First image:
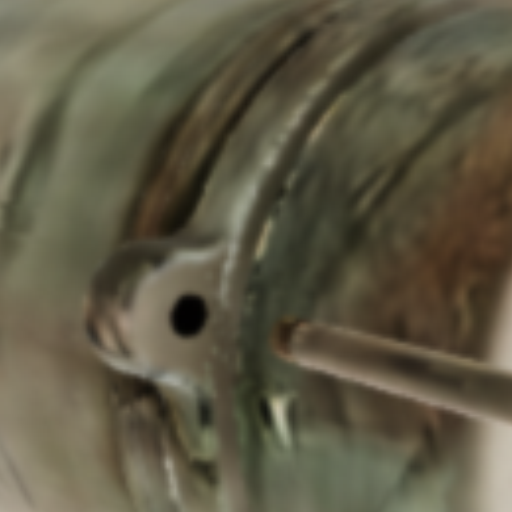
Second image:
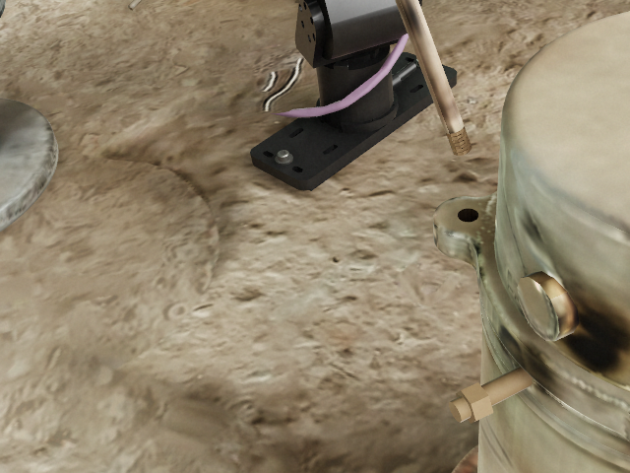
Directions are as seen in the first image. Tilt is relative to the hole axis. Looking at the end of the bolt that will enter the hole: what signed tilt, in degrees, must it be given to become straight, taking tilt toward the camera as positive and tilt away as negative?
19°
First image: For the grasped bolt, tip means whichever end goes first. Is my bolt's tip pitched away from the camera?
Yes.
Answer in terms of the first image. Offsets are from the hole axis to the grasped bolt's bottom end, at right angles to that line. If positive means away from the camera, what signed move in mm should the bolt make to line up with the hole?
+2 mm
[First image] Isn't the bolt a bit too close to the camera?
Yes
